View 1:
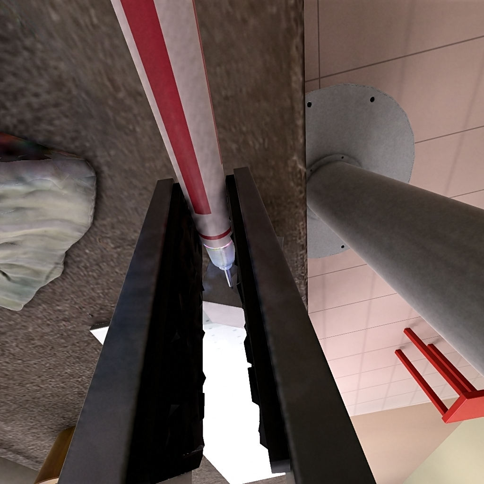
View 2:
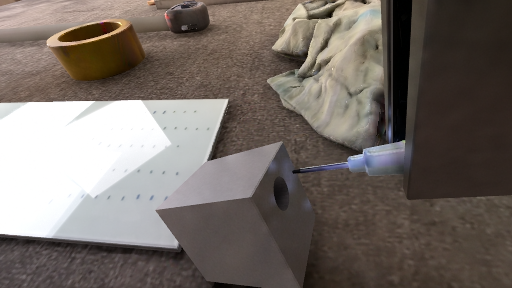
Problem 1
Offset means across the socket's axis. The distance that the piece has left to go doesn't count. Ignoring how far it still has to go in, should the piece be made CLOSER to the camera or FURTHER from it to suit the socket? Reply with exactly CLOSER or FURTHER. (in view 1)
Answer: FURTHER
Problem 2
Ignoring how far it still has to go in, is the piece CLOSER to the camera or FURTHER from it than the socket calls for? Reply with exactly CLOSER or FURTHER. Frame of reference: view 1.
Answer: CLOSER
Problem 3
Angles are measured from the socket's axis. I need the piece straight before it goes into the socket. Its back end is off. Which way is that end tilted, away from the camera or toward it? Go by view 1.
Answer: Away from the camera.
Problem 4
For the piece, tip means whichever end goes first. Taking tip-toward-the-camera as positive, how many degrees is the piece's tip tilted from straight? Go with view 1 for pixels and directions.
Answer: 6 degrees
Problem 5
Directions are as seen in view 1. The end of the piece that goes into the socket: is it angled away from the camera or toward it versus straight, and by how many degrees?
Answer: Toward the camera, 6°
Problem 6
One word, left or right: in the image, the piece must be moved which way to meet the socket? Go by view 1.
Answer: right
